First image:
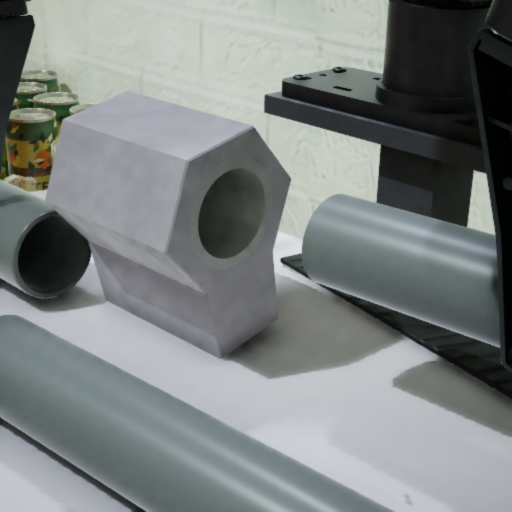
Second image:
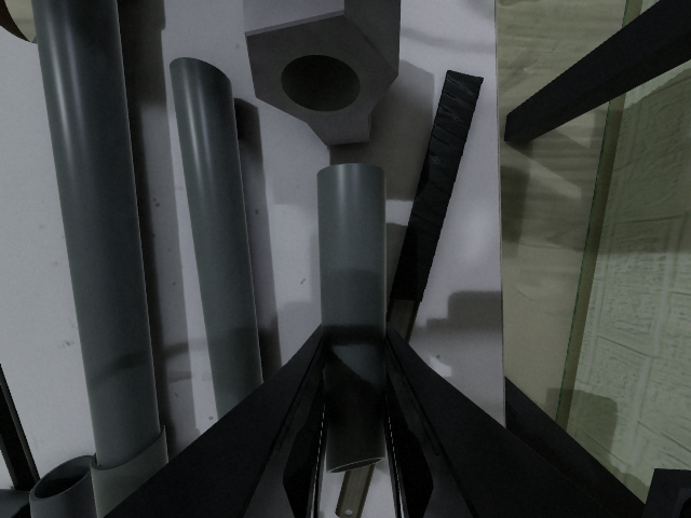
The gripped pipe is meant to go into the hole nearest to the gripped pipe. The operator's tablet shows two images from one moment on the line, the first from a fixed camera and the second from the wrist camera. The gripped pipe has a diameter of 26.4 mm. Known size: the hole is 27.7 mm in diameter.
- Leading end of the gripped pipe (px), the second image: (351, 175)

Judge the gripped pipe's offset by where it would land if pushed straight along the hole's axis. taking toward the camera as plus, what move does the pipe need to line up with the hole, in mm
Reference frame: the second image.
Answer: +1.6 mm

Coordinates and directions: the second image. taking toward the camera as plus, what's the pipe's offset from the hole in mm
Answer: -1.6 mm

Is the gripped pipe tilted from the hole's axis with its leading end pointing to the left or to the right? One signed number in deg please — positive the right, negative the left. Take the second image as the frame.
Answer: -1

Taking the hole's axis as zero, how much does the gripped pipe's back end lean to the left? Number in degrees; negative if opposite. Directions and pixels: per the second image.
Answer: -1
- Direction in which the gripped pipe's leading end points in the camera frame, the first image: [-0.73, -0.26, 0.63]
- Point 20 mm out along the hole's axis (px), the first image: (282, 232)
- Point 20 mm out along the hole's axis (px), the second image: (322, 147)
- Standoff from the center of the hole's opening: 29.1 mm
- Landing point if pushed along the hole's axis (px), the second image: (351, 92)
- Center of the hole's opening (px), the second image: (321, 88)

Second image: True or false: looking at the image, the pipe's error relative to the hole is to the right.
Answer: True

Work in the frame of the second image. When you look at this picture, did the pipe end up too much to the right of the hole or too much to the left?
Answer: right
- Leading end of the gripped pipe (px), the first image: (331, 238)
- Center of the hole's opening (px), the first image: (232, 213)
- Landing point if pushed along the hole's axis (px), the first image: (257, 212)
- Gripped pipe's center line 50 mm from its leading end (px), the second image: (353, 301)

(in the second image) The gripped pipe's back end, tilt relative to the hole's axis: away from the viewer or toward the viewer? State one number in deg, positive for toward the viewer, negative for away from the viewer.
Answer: 1

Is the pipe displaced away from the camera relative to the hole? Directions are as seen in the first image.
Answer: Yes

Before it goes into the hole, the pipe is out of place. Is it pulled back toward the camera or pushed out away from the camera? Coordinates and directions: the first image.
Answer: Pushed out

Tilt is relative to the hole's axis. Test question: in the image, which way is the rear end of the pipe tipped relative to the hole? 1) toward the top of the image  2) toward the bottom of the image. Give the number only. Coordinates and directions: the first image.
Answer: 1
